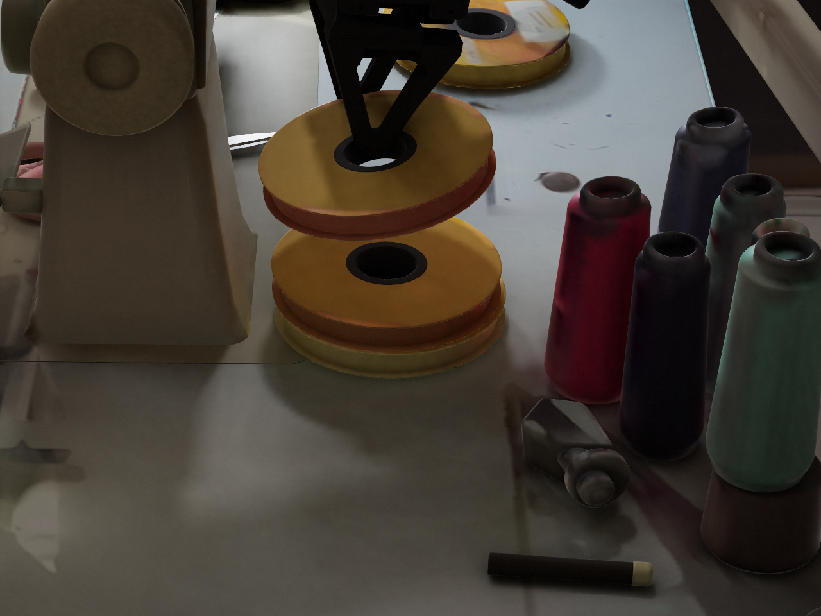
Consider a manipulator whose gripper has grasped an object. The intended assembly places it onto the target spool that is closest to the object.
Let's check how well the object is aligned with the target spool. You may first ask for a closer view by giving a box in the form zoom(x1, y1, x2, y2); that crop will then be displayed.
zoom(200, 80, 630, 510)
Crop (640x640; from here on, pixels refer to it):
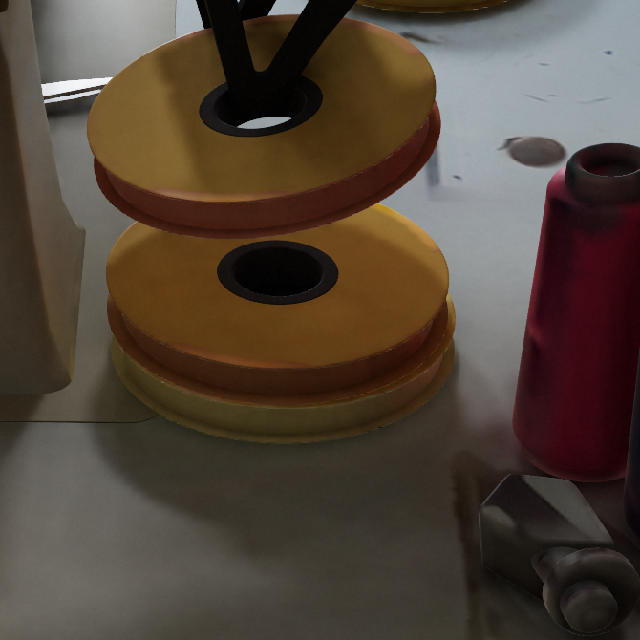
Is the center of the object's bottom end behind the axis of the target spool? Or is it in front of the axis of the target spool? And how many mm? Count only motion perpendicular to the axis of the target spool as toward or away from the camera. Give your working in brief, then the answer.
Leading end at [267, 141], target spool at [277, 271]
Gap along the axis ≈ 49.2 mm
Pushed straight on, it lands at [264, 263]
Its miss has a component of 7.4 px away from the viewer
Scale that way ≈ 1.5 px/mm
Offset = 7.4 / 1.5 = 4.9 mm
Final answer: 4.9 mm behind
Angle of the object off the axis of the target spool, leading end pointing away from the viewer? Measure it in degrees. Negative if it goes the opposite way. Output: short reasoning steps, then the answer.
Leading end at [267, 141]
10 mm back along its center line: [263, 116]
If it were straight, that would be at [267, 116]
The difference has a component of 0.4 px toward the viewer
At about 1.44 px/mm, that's 0.4 / 1.44 = 0.3 mm
Its upper end leans asin(0.3 / 10) = 2° that way, so its leading end points away from the viewer
Final answer: 2
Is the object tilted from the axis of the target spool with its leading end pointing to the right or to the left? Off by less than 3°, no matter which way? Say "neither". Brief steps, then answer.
Leading end at [267, 141]
10 mm back along its center line: [263, 116]
If it were straight, that would be at [267, 116]
The difference has a component of 4.3 px to the left
At about 2.93 px/mm, that's 4.3 / 2.93 = 1.5 mm
Its upper end leans asin(1.5 / 10) = 9° that way, so its leading end points to the right
Final answer: right
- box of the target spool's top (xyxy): [105, 183, 450, 367]
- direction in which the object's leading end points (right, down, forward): [0.12, 0.82, 0.56]
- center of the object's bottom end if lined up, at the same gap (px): [280, 149]
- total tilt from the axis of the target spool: 9°
